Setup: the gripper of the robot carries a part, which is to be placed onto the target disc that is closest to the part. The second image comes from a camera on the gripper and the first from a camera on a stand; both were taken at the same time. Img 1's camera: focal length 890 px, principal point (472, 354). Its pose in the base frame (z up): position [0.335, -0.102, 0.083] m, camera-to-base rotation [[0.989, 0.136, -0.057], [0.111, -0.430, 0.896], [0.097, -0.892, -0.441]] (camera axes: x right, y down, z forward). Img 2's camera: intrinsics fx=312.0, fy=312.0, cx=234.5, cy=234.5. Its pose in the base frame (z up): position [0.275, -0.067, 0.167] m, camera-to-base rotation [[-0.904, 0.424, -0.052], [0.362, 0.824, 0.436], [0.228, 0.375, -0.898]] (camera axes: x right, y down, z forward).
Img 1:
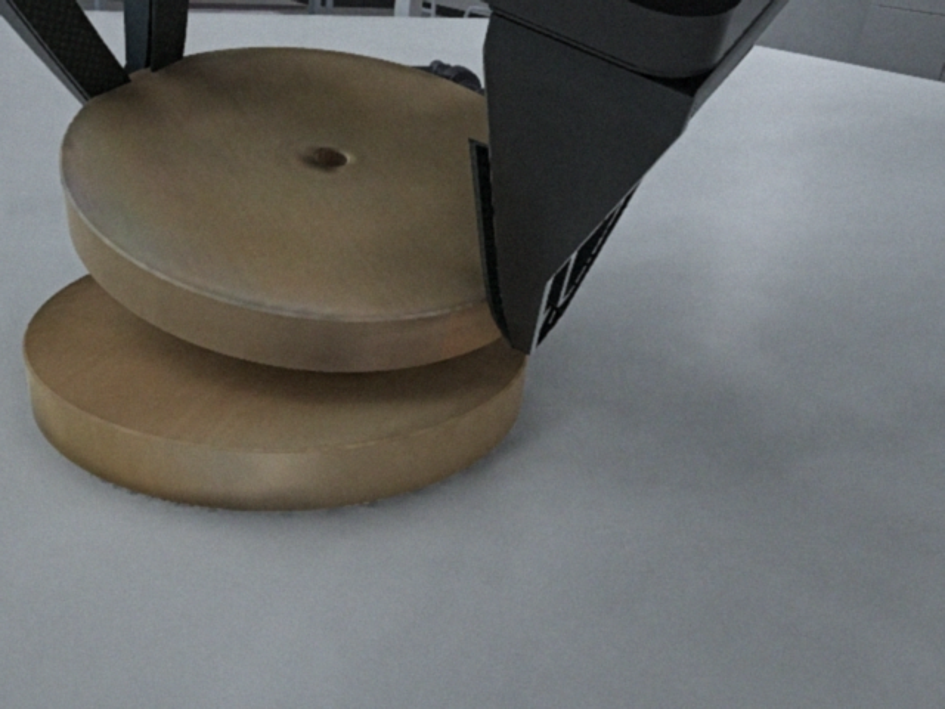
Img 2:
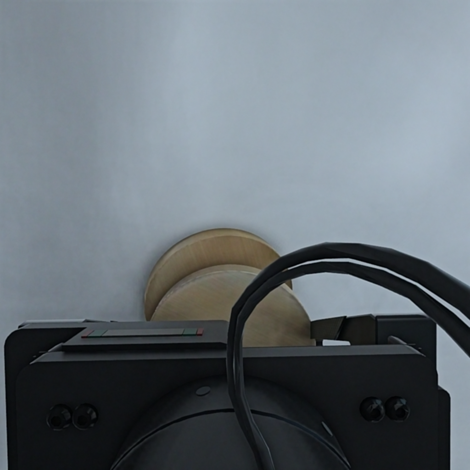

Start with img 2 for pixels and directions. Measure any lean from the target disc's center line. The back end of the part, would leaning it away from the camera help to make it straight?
Yes
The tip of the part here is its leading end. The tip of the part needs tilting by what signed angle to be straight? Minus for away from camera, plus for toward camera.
+14°
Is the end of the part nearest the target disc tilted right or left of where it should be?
right
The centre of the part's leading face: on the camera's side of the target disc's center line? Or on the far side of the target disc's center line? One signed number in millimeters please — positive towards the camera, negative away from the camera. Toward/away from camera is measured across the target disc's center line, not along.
-11.6
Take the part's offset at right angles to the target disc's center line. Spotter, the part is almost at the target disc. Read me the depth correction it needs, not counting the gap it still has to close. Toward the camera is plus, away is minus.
+11.6 mm
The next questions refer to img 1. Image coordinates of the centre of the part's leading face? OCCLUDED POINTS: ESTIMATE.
(327, 207)
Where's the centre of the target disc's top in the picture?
(289, 318)
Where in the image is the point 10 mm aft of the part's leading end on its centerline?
(331, 161)
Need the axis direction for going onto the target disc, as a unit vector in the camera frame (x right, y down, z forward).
[-0.10, 0.89, 0.44]
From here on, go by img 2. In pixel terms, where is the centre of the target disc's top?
(222, 304)
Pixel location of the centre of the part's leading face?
(230, 341)
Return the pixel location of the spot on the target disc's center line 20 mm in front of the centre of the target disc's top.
(229, 326)
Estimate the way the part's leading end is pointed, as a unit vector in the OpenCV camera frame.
[-0.02, -0.20, 0.98]
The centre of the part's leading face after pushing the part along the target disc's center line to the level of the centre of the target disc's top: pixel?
(223, 320)
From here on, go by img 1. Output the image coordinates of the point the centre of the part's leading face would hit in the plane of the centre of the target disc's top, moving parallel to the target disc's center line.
(324, 298)
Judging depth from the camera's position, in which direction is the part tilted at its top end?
Toward the camera's position
